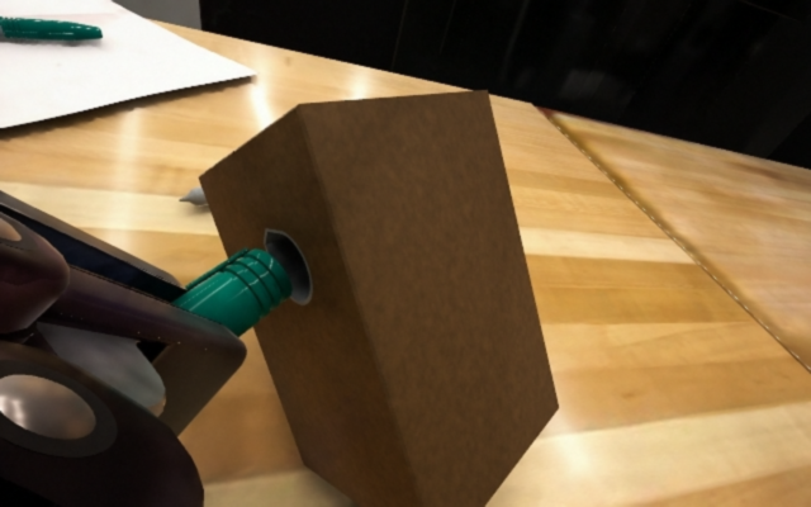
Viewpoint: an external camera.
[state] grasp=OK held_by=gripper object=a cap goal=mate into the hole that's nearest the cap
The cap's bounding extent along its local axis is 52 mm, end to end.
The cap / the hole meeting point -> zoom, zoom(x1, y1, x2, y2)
zoom(160, 150, 350, 340)
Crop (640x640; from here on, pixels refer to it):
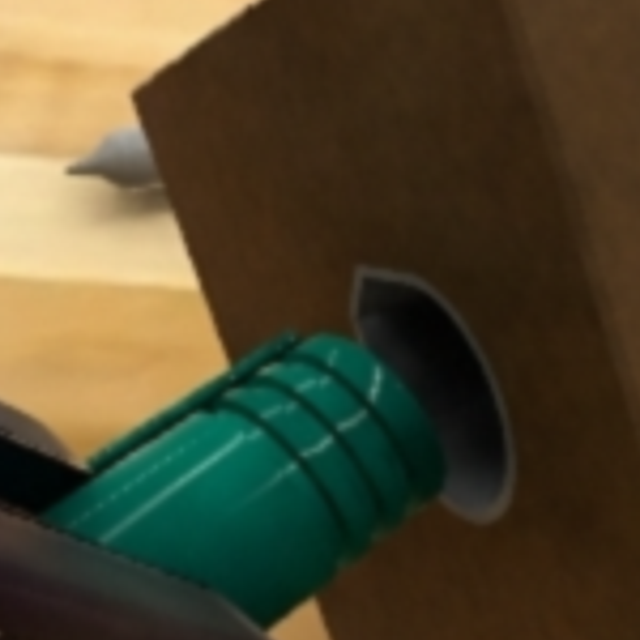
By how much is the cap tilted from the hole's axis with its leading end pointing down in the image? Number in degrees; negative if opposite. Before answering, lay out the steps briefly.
Leading end at [373, 406]
10 mm back along its center line: [232, 508]
If it were straight, that would be at [207, 467]
The difference has a component of 47.0 px down in the image
At about 18.0 px/mm, that's 47.0 / 18.0 = 2.6 mm
Its rear end leans asin(2.6 / 10) = 15° that way, so its leading end points up in the image
Answer: -15
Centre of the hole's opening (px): [427, 387]
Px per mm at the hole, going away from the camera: 6.8
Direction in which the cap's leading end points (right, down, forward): [0.58, -0.55, 0.61]
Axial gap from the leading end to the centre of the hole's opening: 3.8 mm
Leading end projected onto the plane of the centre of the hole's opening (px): [428, 385]
